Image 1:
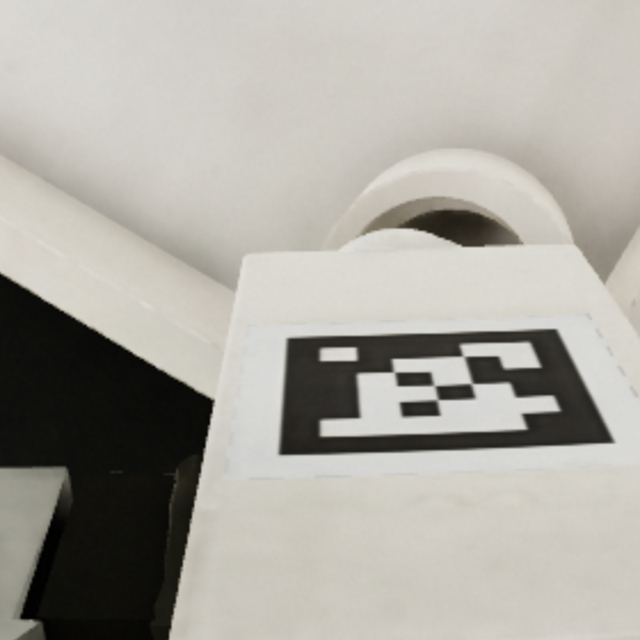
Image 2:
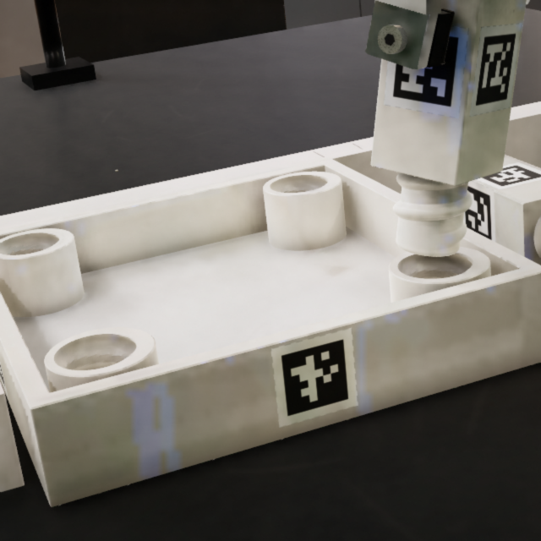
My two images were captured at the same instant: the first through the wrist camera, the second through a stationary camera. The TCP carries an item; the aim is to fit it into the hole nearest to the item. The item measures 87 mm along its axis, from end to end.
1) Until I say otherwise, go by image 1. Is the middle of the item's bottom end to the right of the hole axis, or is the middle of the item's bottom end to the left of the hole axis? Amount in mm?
4.5 mm left
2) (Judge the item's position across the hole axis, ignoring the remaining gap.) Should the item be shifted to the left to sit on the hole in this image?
No
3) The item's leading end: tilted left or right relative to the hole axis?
left
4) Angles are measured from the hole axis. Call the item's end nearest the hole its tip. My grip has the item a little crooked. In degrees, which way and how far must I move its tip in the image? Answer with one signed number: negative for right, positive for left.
-8°
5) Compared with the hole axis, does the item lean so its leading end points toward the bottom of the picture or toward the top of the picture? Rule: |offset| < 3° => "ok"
up
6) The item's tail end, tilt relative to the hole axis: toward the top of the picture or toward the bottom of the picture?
down
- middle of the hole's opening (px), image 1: (440, 297)
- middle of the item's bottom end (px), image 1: (396, 312)
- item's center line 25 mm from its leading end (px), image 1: (412, 400)
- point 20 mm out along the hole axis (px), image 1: (429, 338)
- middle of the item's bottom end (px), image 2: (427, 247)
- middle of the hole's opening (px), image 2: (435, 264)
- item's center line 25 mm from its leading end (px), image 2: (436, 170)
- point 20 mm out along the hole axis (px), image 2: (431, 204)
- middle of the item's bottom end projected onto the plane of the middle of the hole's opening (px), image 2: (428, 268)
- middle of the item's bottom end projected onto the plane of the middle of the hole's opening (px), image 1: (402, 298)
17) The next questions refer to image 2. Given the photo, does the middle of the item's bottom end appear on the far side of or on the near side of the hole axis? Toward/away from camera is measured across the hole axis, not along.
near side
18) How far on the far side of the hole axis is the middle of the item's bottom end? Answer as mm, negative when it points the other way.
-3.9
